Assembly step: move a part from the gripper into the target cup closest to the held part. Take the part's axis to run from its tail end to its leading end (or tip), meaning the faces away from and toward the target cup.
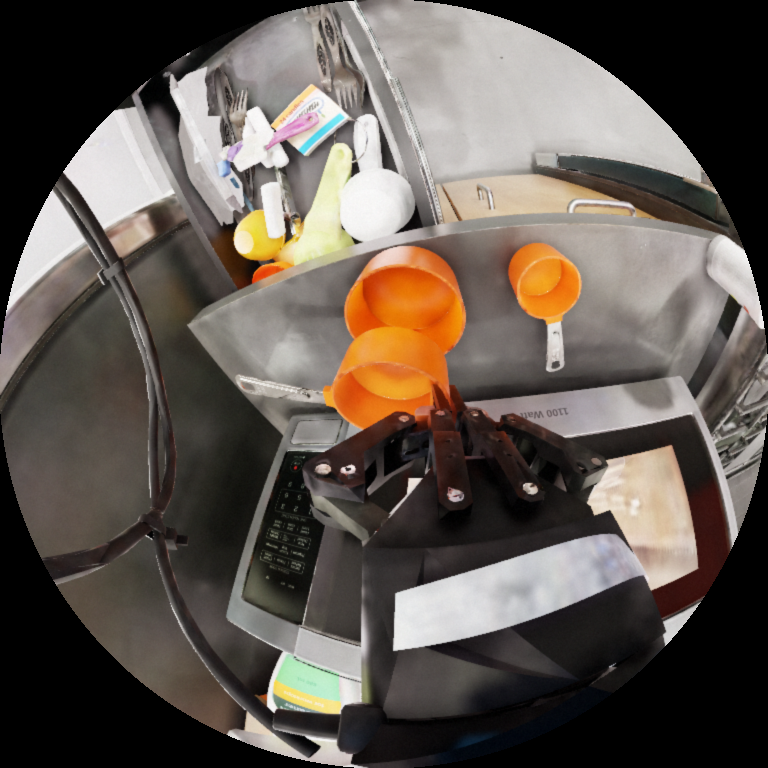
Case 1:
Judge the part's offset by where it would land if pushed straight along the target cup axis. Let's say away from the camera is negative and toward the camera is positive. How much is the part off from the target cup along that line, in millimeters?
-19 mm
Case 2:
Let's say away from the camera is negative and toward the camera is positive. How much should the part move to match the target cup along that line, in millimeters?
+19 mm
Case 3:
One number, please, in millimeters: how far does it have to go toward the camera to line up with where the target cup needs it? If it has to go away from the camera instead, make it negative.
+19 mm
